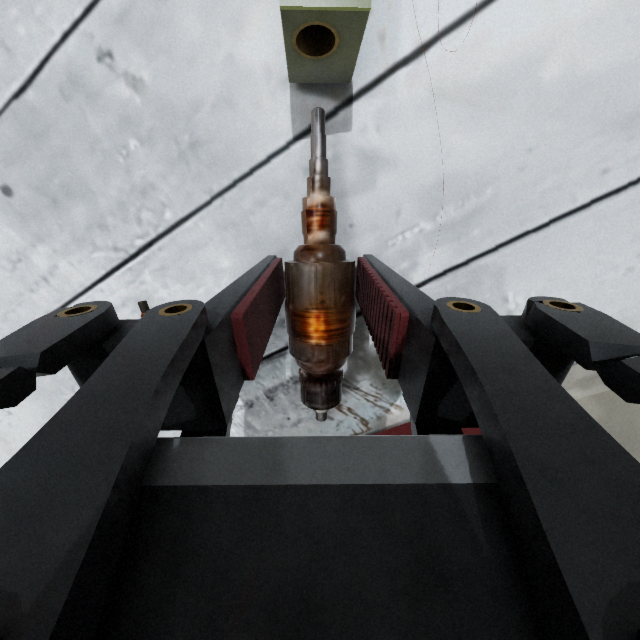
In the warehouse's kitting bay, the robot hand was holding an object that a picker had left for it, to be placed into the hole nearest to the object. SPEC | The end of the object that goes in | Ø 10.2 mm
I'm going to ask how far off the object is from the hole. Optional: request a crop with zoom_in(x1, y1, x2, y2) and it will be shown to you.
zoom_in(160, 0, 430, 270)
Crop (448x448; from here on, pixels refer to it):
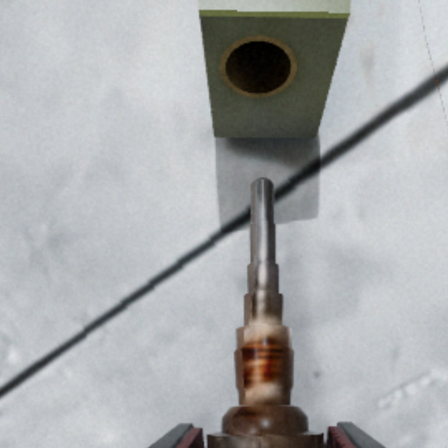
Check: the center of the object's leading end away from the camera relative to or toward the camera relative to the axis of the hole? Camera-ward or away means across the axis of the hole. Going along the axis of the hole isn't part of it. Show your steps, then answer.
Leading end at [262, 182], hole at [258, 69]
Gap along the axis ≈ 17.0 mm
Pushed straight in, it lands at [260, 92]
Its miss has a component of 23.1 px away from the camera
Scale that way ≈ 3.46 px/mm
Offset = 23.1 / 3.46 = 6.7 mm
=> away
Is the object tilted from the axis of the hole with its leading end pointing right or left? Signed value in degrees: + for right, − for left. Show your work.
Leading end at [262, 182]
50 mm back along its center line: [264, 398]
If it were straight, that would be at [266, 398]
The difference has a component of 1.5 px left
At about 3.53 px/mm, that's 1.5 / 3.53 = 0.4 mm
Its tail end leans asin(0.4 / 50) = 0° that way
=> 0
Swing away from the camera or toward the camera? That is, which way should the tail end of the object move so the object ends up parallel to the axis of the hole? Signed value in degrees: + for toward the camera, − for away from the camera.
-1
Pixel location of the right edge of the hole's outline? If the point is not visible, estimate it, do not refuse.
[291, 68]
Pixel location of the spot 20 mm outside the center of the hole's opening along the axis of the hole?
[260, 183]
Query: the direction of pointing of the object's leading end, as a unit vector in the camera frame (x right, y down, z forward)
[-0.01, -0.96, -0.30]
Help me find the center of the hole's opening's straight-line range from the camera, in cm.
13.0 cm
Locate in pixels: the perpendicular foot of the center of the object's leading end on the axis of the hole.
[260, 167]
